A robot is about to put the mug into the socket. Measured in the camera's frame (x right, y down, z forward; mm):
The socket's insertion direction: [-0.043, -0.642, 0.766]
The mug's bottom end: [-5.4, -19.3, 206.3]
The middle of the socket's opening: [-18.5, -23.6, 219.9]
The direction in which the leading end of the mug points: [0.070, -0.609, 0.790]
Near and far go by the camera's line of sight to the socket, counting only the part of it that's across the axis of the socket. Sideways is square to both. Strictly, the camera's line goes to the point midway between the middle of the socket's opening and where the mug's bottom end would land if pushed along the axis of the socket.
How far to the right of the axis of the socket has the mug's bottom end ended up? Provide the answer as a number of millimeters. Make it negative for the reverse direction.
12.3
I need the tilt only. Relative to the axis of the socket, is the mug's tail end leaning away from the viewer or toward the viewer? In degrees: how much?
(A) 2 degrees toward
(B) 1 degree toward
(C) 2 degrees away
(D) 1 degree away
A
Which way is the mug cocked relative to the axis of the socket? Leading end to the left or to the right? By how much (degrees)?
7 degrees right
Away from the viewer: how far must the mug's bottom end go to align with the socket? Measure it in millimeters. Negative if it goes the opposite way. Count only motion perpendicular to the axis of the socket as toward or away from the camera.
5.9
